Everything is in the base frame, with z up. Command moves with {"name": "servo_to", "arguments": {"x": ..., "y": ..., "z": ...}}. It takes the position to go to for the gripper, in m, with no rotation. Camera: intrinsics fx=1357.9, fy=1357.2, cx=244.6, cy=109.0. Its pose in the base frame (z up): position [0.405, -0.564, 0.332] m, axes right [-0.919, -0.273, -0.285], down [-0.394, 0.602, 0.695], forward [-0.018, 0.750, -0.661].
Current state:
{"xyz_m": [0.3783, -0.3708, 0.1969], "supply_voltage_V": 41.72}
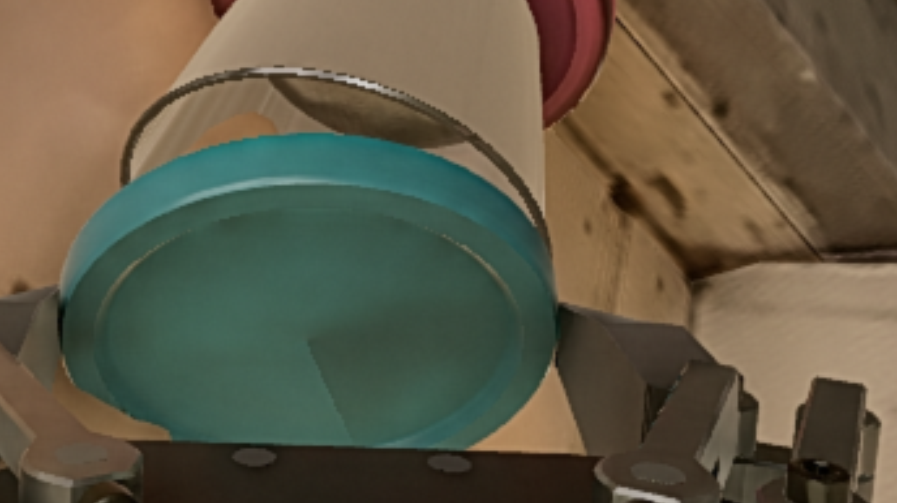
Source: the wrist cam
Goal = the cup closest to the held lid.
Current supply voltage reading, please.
41.72 V
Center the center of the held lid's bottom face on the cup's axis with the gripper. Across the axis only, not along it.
{"name": "servo_to", "arguments": {"x": 0.3789, "y": -0.3710, "z": 0.1969}}
